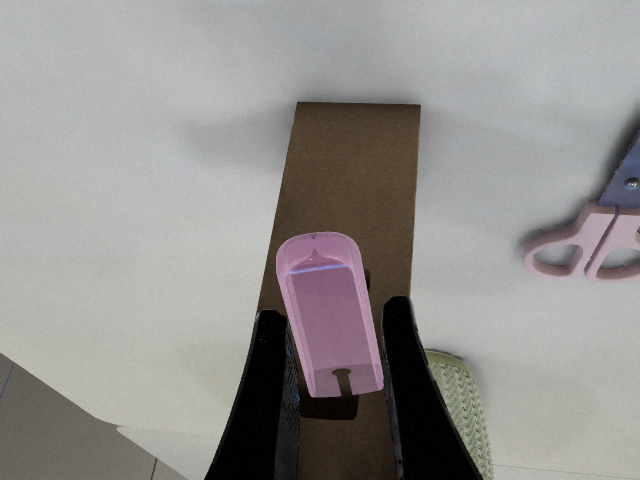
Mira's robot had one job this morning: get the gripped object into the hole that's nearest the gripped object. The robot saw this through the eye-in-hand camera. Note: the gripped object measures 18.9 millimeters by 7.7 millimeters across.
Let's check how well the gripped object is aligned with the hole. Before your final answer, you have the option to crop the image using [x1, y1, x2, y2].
[230, 250, 450, 470]
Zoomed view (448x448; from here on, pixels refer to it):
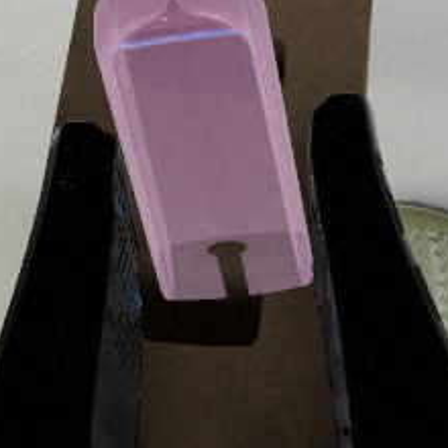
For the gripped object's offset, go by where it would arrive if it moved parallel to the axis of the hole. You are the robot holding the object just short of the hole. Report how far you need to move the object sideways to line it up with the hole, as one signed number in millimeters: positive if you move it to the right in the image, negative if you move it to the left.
-8.1 mm
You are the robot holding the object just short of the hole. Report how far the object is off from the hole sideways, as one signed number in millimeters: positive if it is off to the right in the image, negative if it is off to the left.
+8.1 mm
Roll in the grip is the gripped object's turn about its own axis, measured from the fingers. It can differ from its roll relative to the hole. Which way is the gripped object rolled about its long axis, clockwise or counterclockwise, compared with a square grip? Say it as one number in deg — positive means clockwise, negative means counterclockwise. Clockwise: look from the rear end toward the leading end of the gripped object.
-2.6
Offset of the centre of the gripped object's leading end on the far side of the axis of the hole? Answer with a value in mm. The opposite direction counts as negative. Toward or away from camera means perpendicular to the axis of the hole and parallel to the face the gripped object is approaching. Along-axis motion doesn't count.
1.8
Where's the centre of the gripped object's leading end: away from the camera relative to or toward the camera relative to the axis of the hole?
Away
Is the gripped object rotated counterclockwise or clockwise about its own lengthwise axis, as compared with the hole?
Counterclockwise
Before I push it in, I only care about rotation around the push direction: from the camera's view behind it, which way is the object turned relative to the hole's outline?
Counterclockwise
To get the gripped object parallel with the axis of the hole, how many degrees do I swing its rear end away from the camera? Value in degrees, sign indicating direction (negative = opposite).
1.3
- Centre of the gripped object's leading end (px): [235, 265]
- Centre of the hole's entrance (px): [176, 303]
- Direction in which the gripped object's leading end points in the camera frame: [0.10, 0.50, 0.86]
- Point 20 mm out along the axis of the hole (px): [157, 247]
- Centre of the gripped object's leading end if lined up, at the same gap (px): [174, 296]
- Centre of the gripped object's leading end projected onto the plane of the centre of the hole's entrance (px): [236, 273]
